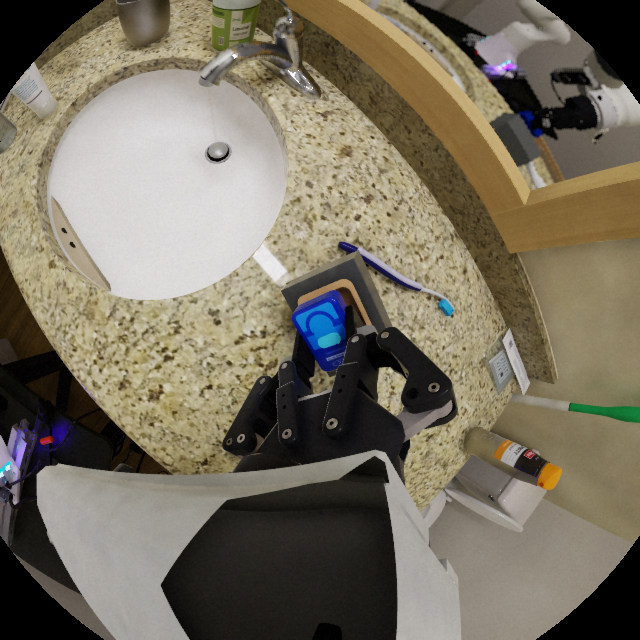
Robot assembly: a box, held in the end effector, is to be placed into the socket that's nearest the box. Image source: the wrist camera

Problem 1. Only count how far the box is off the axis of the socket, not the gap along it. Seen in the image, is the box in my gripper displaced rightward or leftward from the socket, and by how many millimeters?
Leftward, 5.2 mm
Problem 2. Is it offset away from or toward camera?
Toward
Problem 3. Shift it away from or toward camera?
Away
